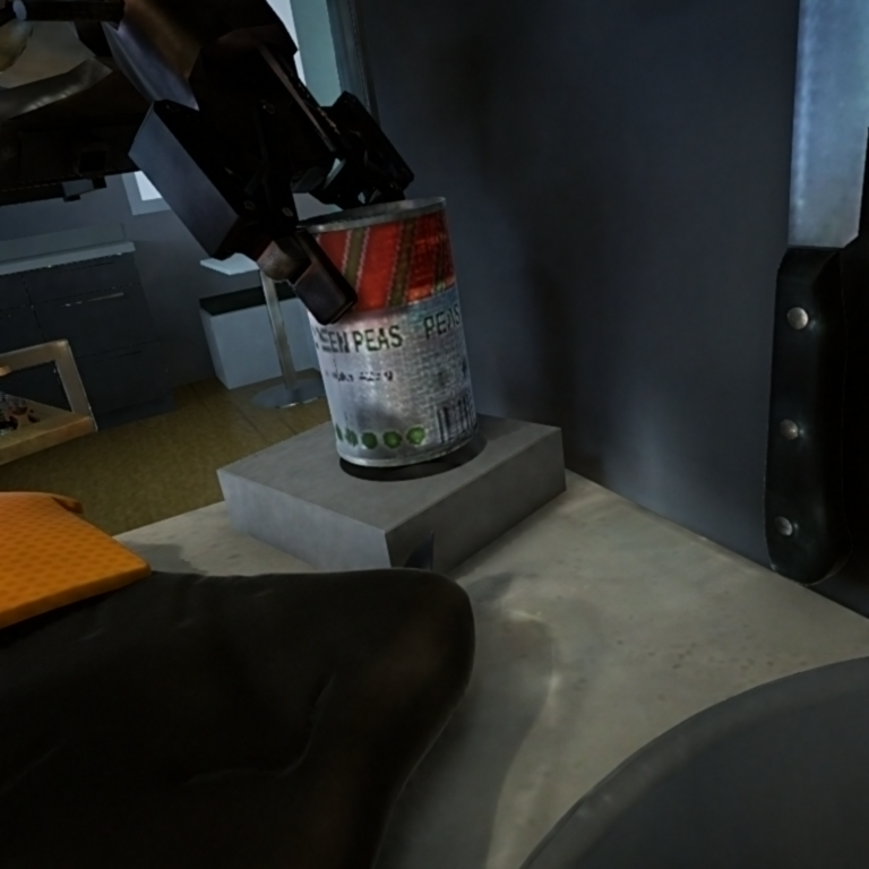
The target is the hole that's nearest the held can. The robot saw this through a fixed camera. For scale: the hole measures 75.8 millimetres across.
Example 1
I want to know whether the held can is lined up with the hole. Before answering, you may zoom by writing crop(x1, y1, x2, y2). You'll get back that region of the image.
crop(200, 100, 580, 480)
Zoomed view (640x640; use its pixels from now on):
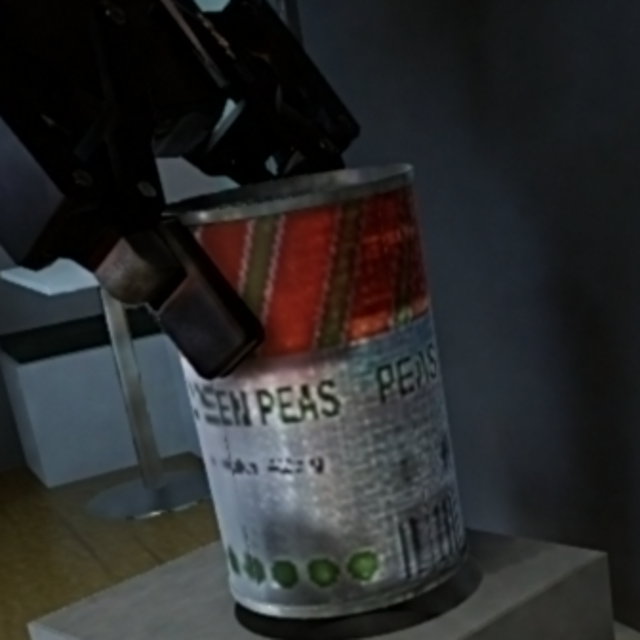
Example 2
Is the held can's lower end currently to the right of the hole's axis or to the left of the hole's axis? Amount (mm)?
Left, 1.4 mm
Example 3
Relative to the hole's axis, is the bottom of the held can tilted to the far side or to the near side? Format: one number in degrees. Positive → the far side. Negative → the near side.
1
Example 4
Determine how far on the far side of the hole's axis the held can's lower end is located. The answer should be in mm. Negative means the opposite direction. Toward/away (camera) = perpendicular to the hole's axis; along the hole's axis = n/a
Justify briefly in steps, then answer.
Bottom at (349, 564), hole at (358, 587)
Gap along the axis ≈ 3.1 mm
Pushed straight in, it lands at (351, 573)
Its miss has a component of 14.7 px to the far side
Scale that way ≈ 1.19 px/mm
Offset = 14.7 / 1.19 = 12.4 mm
Answer: 12.4
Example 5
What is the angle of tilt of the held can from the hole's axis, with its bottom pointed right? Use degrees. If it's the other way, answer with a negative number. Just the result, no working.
1
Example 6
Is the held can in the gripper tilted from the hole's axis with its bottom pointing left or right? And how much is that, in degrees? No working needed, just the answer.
Right, 1°
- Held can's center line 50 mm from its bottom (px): (320, 409)
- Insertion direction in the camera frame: [0.15, 0.92, 0.36]
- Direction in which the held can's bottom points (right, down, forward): [0.16, 0.91, 0.38]
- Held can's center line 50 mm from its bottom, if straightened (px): (322, 408)
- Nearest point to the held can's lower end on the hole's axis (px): (356, 578)
